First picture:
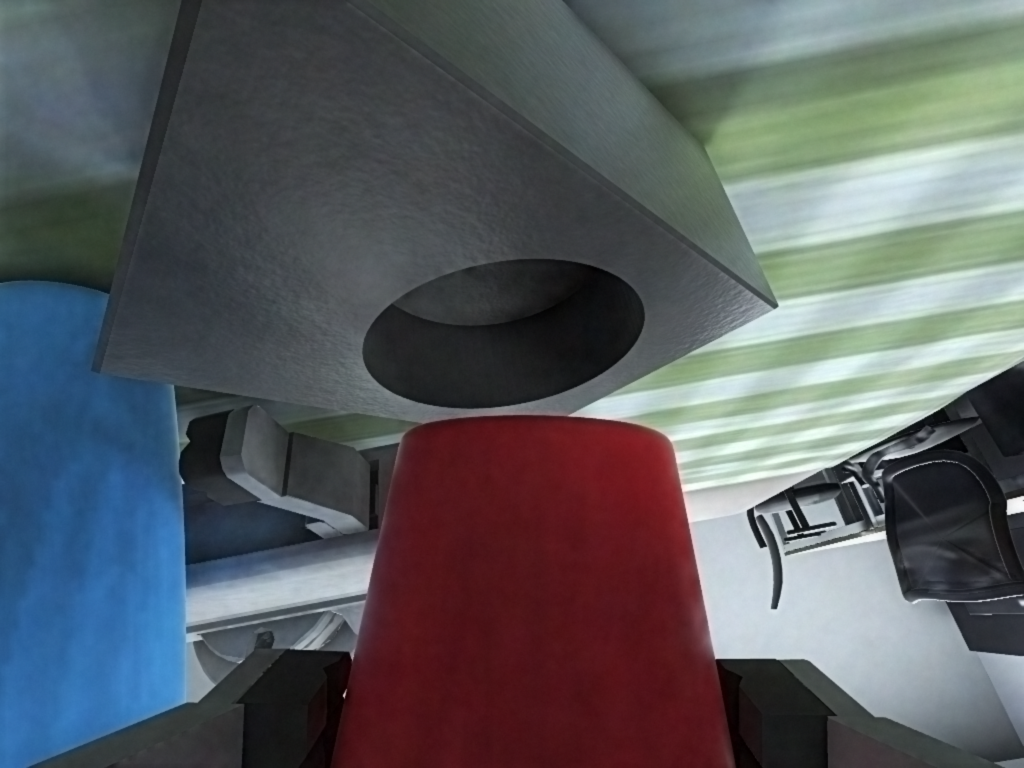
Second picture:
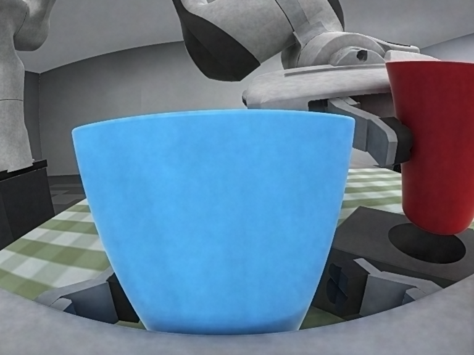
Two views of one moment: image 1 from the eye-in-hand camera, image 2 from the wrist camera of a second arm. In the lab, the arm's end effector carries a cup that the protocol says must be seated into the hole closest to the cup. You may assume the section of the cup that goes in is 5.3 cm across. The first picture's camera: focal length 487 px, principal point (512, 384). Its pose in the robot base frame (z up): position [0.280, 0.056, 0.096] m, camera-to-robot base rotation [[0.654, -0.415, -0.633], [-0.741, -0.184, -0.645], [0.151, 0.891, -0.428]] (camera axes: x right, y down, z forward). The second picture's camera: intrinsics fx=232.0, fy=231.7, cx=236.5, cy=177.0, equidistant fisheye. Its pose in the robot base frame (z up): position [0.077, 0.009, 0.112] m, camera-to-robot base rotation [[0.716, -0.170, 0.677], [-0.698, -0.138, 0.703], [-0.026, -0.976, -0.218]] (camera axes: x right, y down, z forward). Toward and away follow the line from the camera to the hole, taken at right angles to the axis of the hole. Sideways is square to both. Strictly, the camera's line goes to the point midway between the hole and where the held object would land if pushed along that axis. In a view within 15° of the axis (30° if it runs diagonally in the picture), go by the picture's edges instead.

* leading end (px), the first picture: (534, 438)
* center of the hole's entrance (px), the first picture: (506, 351)
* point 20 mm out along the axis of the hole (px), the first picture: (522, 448)
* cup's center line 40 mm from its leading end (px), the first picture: (532, 687)
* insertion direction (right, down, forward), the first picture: [-0.15, -0.89, 0.43]
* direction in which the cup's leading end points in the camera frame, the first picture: [0.02, -0.97, 0.26]
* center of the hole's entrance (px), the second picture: (427, 240)
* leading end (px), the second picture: (437, 211)
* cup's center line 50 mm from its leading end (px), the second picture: (449, 126)
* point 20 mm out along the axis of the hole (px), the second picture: (435, 209)
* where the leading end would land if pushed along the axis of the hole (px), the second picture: (430, 239)
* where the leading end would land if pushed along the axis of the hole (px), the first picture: (518, 350)

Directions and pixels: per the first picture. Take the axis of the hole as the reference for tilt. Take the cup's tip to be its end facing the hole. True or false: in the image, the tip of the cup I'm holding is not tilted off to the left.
True

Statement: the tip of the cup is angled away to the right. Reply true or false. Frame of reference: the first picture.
true

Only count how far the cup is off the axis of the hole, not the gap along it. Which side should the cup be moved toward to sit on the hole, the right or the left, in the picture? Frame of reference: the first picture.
left

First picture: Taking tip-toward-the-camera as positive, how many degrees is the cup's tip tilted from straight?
10 degrees

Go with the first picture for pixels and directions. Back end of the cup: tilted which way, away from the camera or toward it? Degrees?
Away from the camera, 10°

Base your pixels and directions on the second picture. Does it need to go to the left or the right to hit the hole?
left

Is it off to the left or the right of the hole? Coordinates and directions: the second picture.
right
